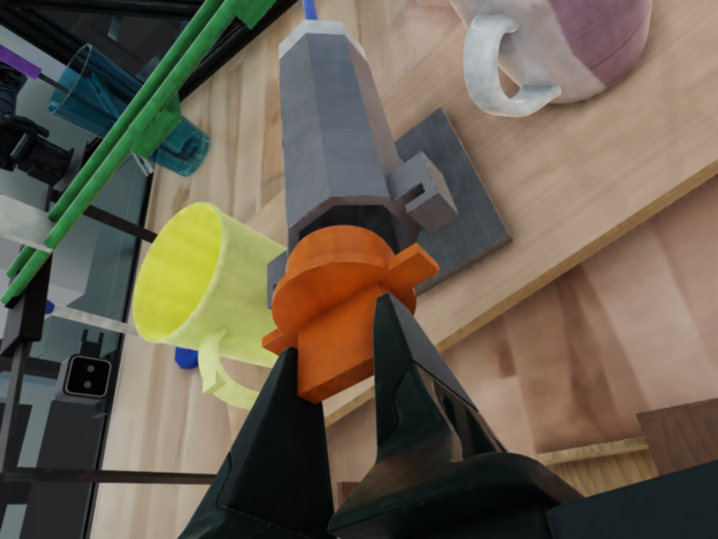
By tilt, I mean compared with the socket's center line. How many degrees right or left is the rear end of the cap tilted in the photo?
3.0° left.
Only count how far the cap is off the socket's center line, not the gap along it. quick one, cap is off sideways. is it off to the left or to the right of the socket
to the left
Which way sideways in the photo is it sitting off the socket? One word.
left
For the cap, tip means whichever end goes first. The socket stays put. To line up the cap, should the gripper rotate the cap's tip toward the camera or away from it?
Rotate the tip 2.4° toward the camera.
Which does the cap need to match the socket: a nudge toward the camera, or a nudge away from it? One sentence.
It needs a nudge away from the camera.
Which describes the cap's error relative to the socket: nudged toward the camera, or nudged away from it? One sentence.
It's nudged toward the camera.
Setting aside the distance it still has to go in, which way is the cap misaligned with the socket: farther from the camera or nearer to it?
Nearer
